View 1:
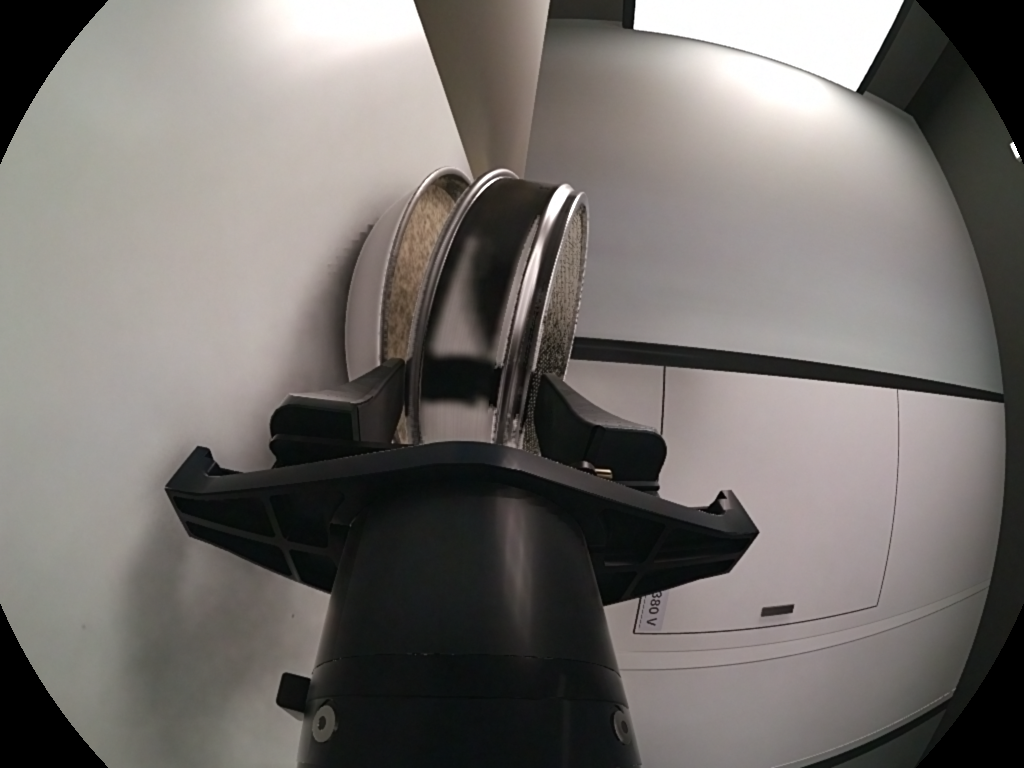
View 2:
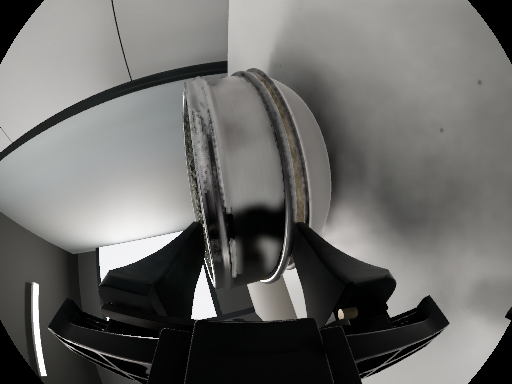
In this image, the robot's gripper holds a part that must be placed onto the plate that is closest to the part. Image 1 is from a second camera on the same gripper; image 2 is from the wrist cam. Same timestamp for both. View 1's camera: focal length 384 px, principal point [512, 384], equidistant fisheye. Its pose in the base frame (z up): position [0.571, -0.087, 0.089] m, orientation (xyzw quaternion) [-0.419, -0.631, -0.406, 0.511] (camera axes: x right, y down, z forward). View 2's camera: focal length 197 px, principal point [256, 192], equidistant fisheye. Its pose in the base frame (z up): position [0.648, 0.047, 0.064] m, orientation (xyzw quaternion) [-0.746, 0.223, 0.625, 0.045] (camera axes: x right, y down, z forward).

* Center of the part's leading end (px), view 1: [485, 336]
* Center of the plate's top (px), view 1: [459, 329]
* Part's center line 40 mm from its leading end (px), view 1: [545, 348]
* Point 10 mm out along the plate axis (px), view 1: [473, 329]
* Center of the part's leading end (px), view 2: [240, 179]
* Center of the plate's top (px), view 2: [256, 171]
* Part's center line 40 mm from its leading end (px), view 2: [201, 185]
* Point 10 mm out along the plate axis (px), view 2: [248, 173]
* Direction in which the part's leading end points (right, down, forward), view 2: [0.92, -0.16, 0.35]
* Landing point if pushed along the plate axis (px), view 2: [260, 175]
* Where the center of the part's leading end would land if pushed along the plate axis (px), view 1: [453, 334]

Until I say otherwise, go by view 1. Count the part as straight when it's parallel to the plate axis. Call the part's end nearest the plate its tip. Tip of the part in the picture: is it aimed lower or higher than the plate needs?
higher

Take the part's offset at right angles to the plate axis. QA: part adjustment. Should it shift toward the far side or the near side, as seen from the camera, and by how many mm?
Far side, 11.2 mm

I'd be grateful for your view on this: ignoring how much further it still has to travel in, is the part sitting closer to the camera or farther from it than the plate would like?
closer

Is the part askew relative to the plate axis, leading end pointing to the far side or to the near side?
Far side

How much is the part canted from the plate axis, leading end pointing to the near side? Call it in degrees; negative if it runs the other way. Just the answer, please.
-4
